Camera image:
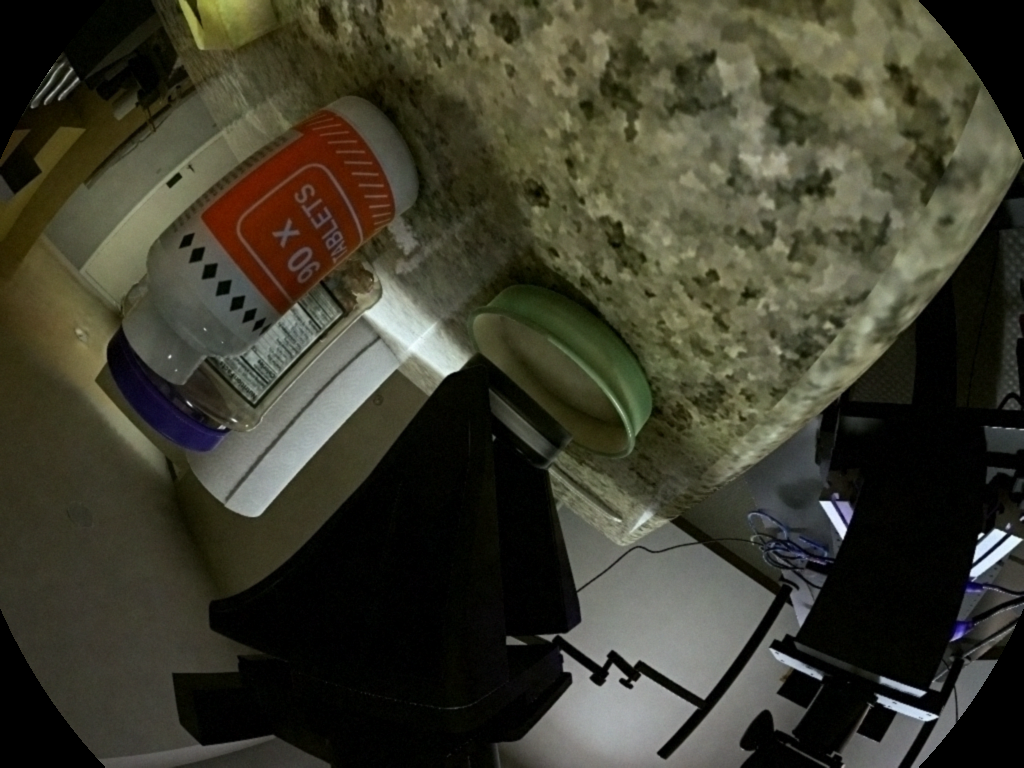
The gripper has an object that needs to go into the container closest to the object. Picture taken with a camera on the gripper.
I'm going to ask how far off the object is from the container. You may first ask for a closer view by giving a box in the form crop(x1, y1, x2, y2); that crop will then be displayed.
crop(340, 120, 730, 510)
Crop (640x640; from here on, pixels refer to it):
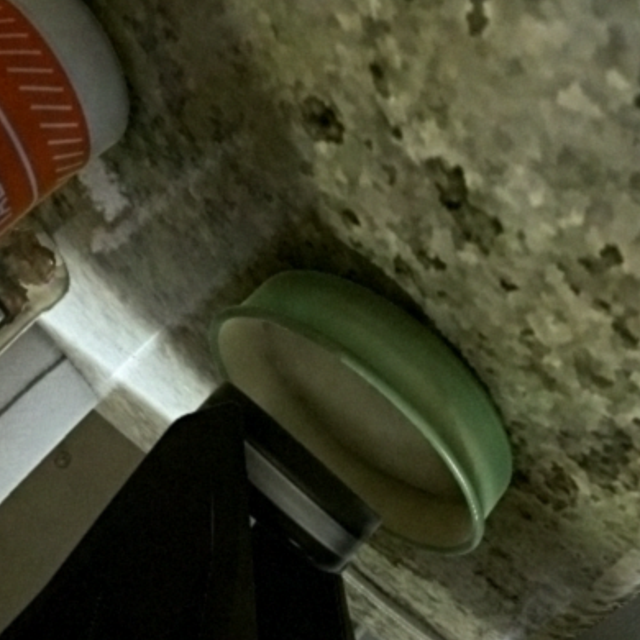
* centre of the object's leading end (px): [304, 449]
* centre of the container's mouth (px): [334, 444]
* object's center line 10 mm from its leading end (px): [269, 488]
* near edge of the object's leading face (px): [304, 445]
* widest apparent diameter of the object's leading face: 212 px
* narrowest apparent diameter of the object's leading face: 5 px
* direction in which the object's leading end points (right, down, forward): [0.67, -0.74, 0.01]
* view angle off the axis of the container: 71 deg
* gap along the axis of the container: 8.9 mm
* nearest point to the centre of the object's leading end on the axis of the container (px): [307, 475]
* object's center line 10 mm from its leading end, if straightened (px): [270, 487]
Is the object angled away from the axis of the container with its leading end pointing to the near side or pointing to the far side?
near side
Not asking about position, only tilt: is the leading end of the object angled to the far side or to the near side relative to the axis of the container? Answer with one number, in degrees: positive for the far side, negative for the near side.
-16
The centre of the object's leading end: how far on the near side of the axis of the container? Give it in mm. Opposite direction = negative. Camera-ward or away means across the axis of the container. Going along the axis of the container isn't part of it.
12.8
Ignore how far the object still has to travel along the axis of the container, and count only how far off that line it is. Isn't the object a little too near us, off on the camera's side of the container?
Yes
